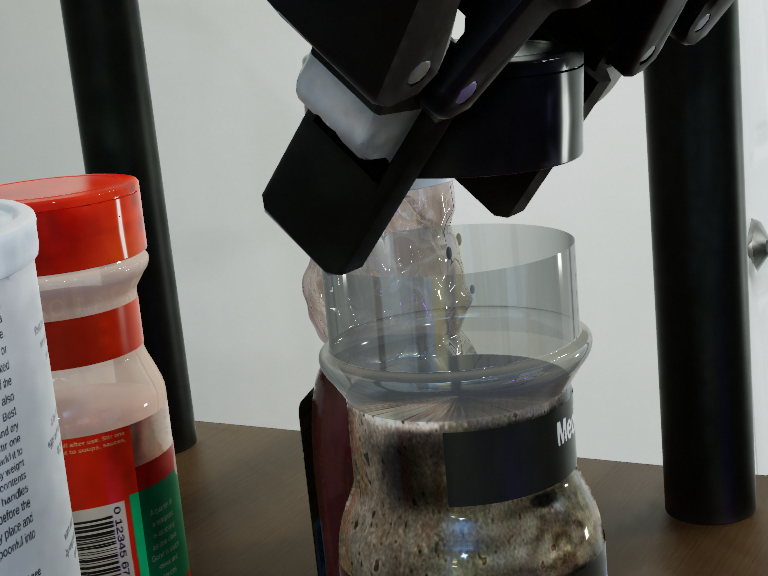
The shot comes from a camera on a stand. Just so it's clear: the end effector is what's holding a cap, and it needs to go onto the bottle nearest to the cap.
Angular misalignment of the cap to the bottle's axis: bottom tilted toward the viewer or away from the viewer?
Away
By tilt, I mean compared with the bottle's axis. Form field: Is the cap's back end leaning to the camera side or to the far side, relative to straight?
The back end leans 2° to the camera side.
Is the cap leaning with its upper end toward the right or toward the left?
Its upper end is leaning toward the right.
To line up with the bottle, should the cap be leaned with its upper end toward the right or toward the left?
Its upper end should be leaned toward the left.
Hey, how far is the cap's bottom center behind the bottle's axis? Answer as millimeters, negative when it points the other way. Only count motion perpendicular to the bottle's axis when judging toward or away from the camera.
5.3
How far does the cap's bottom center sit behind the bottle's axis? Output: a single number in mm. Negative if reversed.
5.3
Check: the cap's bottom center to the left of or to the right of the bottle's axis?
Right
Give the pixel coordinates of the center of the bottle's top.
(453, 336)
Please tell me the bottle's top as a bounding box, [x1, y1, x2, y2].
[320, 303, 591, 376]
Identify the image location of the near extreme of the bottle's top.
(456, 375)
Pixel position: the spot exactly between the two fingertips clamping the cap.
(390, 221)
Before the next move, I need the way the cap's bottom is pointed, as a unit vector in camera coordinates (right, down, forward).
[0.03, 0.97, 0.26]
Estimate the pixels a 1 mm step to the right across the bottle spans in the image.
5.3
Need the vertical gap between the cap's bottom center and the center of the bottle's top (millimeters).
34.3 mm
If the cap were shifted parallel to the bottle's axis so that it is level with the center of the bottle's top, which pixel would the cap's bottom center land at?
(458, 329)
